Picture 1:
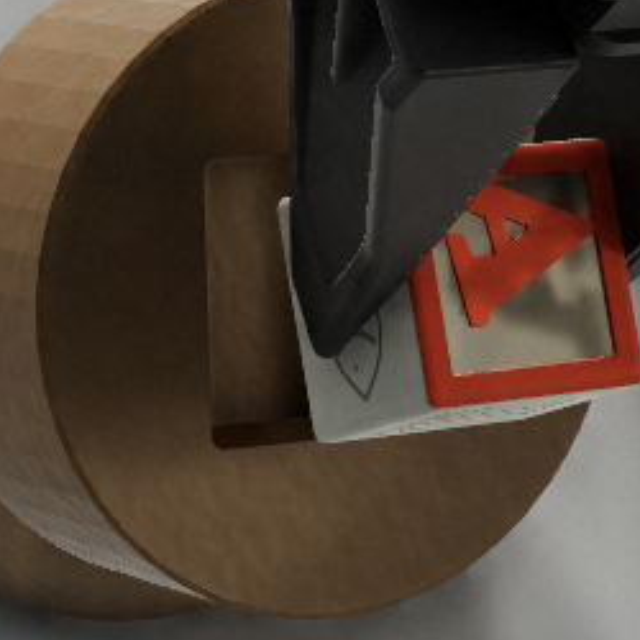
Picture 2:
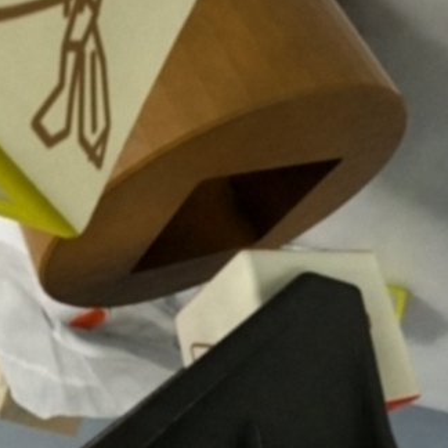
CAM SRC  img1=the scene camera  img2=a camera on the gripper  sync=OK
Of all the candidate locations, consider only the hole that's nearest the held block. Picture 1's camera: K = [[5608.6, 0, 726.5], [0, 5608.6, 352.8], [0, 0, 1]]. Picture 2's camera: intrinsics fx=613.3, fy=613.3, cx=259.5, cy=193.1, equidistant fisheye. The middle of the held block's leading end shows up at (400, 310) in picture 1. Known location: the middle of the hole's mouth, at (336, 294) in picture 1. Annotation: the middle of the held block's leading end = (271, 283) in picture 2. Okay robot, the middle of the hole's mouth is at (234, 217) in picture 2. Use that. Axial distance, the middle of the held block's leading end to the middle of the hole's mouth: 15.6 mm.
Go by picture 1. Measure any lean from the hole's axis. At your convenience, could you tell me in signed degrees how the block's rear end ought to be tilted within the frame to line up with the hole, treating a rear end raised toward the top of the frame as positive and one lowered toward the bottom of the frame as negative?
-14°
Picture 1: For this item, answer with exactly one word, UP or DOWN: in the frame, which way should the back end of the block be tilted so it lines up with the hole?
DOWN
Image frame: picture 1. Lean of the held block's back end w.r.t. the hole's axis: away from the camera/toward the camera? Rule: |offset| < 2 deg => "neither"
Toward
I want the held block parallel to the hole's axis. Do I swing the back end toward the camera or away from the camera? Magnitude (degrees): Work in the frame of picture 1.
Away, 4 deg
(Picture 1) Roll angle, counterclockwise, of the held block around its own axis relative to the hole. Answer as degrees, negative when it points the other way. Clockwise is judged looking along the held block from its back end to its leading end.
1
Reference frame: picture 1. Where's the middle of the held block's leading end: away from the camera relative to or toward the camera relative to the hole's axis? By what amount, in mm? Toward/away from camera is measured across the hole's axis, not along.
Away, 0.4 mm
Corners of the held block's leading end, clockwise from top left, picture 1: (271, 200), (486, 177), (526, 419), (312, 447)
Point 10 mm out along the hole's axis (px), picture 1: (375, 302)
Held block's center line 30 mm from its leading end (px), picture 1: (519, 273)
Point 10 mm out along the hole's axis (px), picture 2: (256, 259)
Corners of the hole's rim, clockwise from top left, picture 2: (199, 179), (345, 157), (258, 242), (127, 275)
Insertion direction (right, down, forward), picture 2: [-0.44, -0.83, 0.33]
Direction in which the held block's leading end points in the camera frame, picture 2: [-0.24, -0.84, 0.48]
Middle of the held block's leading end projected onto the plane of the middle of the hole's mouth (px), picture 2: (237, 216)
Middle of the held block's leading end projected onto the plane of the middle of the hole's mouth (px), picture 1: (338, 297)
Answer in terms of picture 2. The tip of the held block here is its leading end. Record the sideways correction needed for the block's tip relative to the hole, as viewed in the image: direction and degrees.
Left, 11°
